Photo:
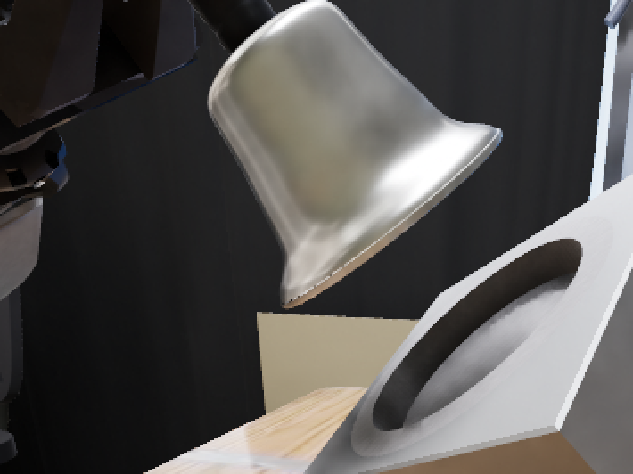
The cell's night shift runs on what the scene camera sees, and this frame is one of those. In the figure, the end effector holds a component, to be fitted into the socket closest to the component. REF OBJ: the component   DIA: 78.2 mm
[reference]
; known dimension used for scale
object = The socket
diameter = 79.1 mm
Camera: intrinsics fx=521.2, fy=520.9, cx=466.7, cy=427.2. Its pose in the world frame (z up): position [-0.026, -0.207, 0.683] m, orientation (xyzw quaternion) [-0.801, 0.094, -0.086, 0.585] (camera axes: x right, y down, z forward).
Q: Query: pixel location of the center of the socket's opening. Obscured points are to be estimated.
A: [468, 331]
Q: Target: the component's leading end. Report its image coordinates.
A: [389, 223]
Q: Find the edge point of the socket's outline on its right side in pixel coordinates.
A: [571, 238]
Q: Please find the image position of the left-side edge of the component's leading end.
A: [285, 306]
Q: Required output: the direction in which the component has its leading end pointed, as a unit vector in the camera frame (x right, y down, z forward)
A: [0.56, 0.69, 0.45]
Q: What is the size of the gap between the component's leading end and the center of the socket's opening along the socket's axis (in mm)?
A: 36.4 mm
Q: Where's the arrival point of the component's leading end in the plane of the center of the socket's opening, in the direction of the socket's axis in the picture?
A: [470, 316]
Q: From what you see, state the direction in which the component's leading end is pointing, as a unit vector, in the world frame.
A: [0.62, 0.07, -0.78]
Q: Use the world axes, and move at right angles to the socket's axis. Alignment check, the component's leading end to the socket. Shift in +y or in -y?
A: -y
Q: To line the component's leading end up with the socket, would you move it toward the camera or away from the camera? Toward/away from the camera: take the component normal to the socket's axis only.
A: toward
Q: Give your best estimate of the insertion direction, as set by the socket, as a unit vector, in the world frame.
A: [0.69, 0.00, -0.73]
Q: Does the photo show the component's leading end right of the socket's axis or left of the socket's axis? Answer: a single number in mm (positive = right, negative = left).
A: 3.3
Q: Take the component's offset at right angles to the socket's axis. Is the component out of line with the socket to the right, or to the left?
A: right
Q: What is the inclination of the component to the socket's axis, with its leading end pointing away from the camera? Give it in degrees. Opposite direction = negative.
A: 3
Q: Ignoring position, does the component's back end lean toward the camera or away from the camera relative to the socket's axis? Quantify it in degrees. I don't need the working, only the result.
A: toward, 3 deg
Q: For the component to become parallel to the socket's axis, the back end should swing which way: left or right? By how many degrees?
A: left, 5 deg
